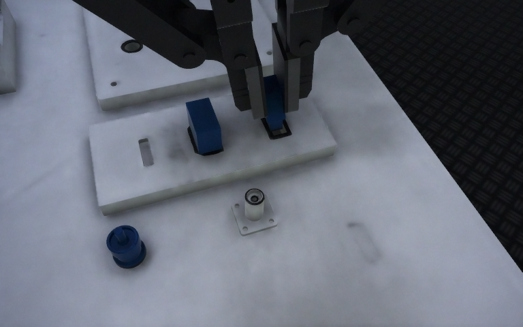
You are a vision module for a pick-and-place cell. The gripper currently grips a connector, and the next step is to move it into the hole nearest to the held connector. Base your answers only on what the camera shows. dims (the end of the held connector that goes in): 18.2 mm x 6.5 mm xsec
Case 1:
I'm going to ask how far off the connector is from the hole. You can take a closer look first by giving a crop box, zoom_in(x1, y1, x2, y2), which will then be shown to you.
zoom_in(210, 50, 320, 160)
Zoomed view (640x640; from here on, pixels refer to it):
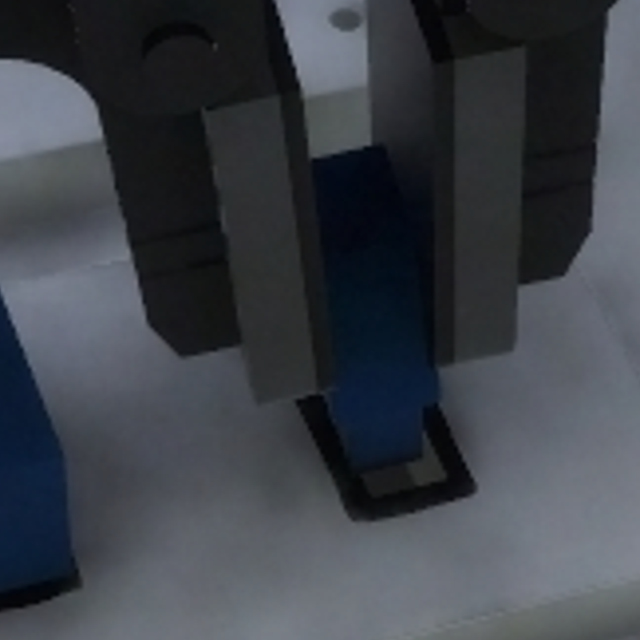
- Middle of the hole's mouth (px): [373, 408]
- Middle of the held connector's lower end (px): [362, 384]
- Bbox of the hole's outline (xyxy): [297, 324, 452, 498]
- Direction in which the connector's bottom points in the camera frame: [0.07, 0.47, 0.88]
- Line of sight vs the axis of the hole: 42°
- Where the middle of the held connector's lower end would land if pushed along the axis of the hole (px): [361, 399]
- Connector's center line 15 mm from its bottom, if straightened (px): [371, 261]
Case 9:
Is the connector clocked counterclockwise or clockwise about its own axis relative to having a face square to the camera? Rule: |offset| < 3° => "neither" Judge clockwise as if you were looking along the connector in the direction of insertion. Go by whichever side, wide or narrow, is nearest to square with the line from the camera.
Counterclockwise
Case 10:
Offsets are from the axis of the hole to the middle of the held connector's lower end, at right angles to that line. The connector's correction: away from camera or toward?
Toward the camera.
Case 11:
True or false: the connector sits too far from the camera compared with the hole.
True
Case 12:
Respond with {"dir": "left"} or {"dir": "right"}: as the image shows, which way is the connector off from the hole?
{"dir": "left"}
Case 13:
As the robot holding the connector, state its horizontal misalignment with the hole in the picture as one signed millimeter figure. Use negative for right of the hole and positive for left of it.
+1.1 mm
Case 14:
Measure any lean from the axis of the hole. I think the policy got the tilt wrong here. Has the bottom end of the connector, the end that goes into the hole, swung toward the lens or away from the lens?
away
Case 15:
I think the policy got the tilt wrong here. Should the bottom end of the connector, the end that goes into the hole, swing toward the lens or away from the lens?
toward
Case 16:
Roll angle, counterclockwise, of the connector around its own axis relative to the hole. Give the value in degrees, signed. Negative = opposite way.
-6
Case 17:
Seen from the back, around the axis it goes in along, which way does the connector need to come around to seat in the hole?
Counterclockwise
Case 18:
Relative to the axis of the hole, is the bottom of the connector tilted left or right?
Right
